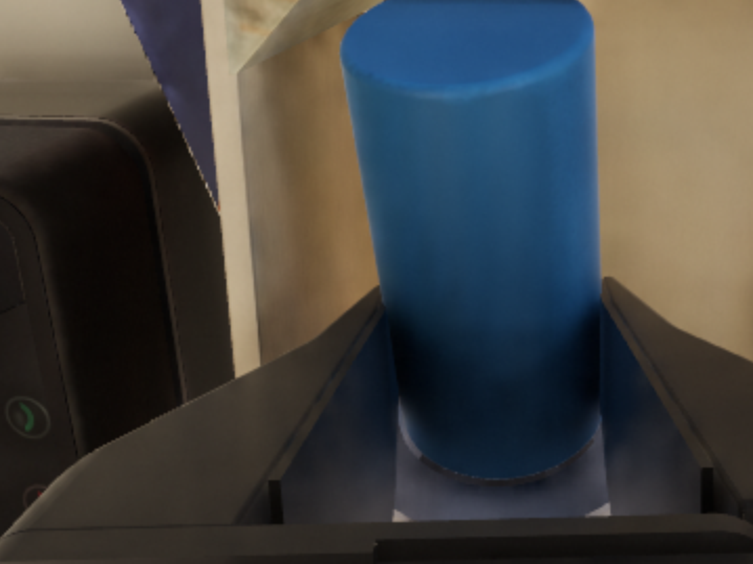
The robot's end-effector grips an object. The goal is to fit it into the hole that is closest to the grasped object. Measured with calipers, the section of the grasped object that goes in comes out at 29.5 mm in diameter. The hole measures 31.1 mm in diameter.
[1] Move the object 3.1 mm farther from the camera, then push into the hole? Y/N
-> No. Swing the object's tail end 4 degrees closer to the camera, pivoting on its leading end. Then make that move, and push it straight in.
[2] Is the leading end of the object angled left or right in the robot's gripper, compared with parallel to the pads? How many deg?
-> 2 degrees right
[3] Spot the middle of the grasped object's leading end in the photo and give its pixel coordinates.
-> (503, 408)
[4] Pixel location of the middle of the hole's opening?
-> (501, 404)
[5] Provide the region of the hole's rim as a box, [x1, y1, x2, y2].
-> [398, 333, 605, 486]
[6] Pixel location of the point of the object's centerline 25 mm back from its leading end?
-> (489, 272)
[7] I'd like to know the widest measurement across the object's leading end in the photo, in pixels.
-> 201
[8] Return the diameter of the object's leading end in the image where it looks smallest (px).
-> 138
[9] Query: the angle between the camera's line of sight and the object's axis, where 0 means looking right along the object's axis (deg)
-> 47
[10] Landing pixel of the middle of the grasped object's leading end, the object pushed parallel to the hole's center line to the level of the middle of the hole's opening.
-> (504, 419)
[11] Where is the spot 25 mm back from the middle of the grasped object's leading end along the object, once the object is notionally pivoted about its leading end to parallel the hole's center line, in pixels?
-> (489, 280)
